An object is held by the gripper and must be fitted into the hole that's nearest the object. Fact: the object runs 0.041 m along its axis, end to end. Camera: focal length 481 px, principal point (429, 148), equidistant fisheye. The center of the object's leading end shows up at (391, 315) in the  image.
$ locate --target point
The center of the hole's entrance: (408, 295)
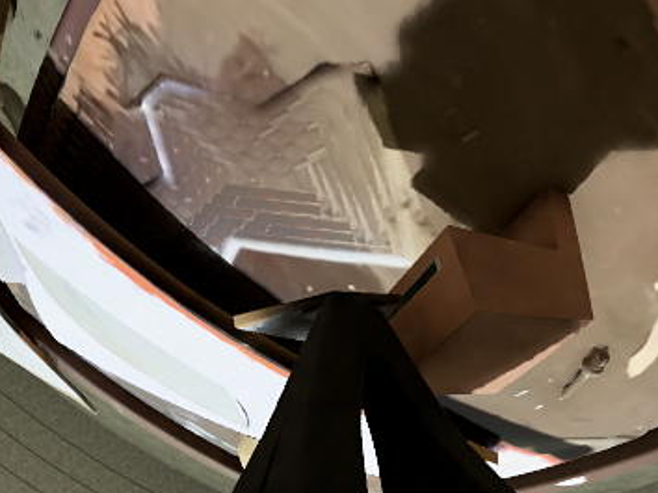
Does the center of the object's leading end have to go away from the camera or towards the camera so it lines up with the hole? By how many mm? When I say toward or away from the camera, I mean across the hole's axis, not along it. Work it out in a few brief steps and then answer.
Leading end at (391, 315), hole at (408, 295)
Gap along the axis ≈ 2.2 mm
Pushed straight in, it lands at (398, 316)
Its miss has a component of 7.3 px away from the camera
Scale that way ≈ 2.09 px/mm
Offset = 7.3 / 2.09 = 3.5 mm
So: towards, 3.5 mm
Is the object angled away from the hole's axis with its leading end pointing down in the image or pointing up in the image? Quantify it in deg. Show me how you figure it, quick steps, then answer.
Leading end at (391, 315)
30 mm back along its center line: (281, 322)
If it were straight, that would be at (279, 298)
The difference has a component of 23.1 px down in the image
At about 4.35 px/mm, that's 23.1 / 4.35 = 5.3 mm
Its rear end leans asin(5.3 / 30) = 10° that way, so its leading end points up in the image
So: up, 10°
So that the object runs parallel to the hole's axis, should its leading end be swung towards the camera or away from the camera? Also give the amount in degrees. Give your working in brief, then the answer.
If it were straight, the object would be seen about 59° from end-on
It's seen about 55° from end-on
Its rear end leans 59 - 55 = 4° towards the camera, so its leading end points away from the camera
So: towards, 4°
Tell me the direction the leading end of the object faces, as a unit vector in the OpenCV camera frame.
[0.77, 0.13, 0.63]
